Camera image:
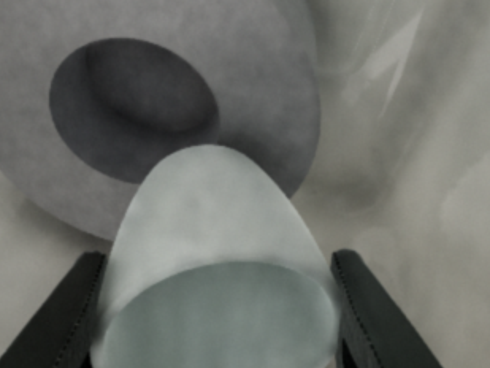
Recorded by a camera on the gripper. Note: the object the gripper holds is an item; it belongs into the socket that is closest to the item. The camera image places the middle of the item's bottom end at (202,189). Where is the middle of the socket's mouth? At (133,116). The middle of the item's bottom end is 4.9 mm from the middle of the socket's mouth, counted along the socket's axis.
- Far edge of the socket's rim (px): (113,178)
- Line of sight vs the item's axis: 43°
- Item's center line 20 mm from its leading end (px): (211,259)
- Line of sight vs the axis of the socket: 39°

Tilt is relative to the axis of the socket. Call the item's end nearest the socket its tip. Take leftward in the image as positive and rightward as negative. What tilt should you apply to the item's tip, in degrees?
-14°
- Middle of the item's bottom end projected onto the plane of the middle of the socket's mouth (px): (205,175)

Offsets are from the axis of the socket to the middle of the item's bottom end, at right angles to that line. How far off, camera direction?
9.5 mm too far from the camera.

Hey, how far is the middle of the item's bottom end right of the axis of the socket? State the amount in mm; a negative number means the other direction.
21.5
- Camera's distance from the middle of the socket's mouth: 12.1 cm
